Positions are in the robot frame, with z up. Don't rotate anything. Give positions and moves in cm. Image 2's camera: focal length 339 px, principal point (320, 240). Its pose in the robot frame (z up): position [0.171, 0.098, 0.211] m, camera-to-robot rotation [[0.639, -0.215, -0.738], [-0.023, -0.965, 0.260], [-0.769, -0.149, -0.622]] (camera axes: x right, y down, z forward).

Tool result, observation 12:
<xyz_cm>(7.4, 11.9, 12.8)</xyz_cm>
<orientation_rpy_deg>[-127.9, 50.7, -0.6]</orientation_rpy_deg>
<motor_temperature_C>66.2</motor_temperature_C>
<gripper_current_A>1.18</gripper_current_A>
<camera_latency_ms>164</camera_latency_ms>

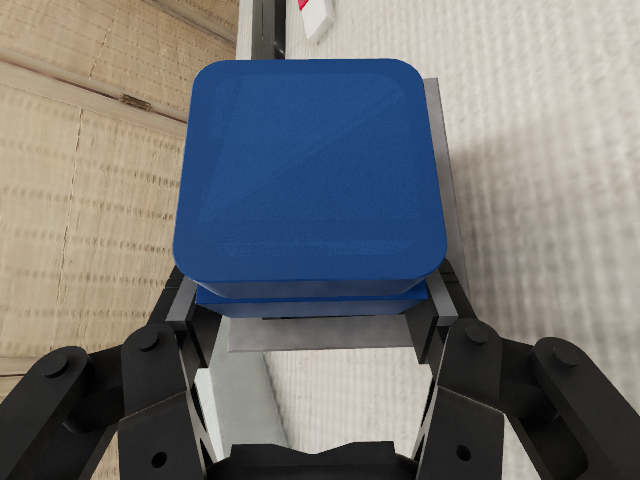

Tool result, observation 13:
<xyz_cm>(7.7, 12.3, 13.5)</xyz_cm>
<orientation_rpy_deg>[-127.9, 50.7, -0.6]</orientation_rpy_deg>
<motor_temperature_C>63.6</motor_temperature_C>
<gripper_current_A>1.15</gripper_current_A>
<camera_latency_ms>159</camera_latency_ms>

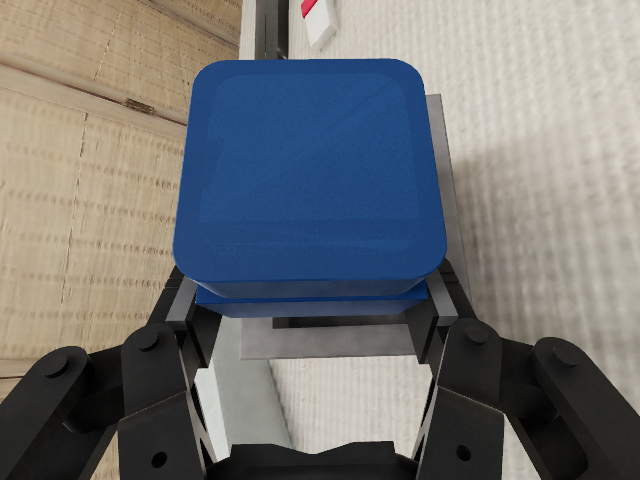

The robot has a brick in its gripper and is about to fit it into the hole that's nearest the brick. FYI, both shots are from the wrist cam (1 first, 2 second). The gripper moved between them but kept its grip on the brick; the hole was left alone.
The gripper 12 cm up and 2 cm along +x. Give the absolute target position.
(9.7, 12.3, 25.5)
